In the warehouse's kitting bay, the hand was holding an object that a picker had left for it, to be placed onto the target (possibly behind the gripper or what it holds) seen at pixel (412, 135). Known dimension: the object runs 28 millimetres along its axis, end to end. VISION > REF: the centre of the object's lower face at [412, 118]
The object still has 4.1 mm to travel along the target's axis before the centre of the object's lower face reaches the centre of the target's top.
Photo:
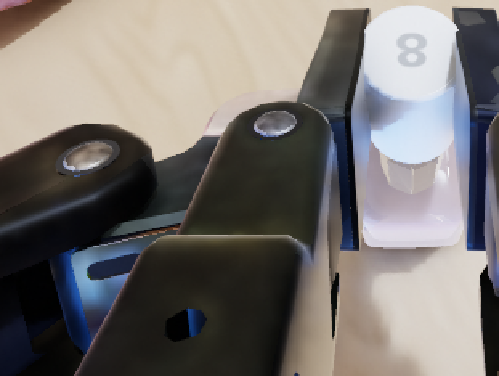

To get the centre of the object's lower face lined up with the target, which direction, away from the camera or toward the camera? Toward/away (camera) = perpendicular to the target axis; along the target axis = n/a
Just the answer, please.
Toward
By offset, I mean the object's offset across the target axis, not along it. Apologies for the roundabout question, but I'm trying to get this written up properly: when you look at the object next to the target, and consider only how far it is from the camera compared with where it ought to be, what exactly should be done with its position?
Move it closer to the camera
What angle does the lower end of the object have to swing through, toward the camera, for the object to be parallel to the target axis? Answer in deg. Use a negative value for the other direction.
-5
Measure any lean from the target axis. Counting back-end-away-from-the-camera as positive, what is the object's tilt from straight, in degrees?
5 degrees
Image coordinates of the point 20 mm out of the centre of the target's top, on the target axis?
[412, 103]
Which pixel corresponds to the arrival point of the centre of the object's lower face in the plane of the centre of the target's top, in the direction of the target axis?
[412, 124]
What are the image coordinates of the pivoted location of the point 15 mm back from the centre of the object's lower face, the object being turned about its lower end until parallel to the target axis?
[412, 92]
